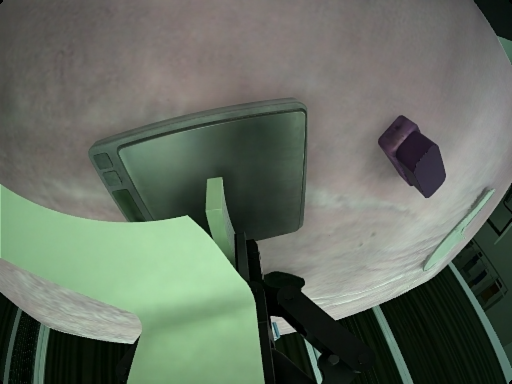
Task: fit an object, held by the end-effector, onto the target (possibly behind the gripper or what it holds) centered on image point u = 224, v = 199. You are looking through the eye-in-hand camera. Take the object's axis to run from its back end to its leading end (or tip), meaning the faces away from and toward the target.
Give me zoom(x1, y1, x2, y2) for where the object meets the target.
zoom(20, 74, 330, 384)
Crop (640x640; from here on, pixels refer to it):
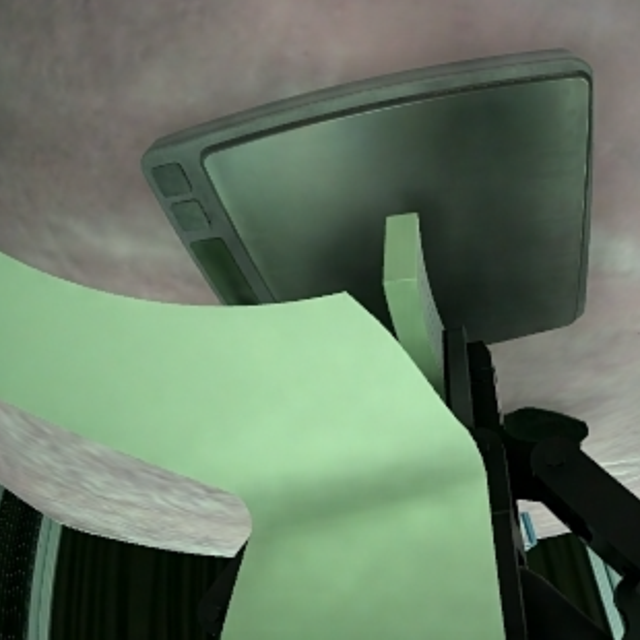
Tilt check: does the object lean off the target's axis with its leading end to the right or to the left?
right
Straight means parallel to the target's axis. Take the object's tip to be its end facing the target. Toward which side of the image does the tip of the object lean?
Right
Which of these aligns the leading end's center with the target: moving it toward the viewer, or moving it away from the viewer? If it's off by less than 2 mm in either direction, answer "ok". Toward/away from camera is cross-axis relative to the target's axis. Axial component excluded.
toward
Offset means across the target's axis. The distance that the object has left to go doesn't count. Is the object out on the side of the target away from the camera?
Yes
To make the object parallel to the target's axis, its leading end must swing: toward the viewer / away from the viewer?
away
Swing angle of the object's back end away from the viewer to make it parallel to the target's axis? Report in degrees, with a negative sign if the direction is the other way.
-9
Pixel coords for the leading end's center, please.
(425, 306)
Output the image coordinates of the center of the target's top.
(422, 259)
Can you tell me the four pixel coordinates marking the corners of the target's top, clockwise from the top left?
(192, 152), (595, 70), (579, 326), (318, 379)
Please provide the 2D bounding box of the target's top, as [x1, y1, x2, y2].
[192, 70, 595, 379]
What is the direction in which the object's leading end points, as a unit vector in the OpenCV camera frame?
[-0.11, -0.75, 0.66]
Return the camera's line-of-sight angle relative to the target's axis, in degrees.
42
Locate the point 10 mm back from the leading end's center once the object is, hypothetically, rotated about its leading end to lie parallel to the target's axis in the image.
(428, 332)
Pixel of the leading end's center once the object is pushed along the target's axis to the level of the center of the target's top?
(421, 282)
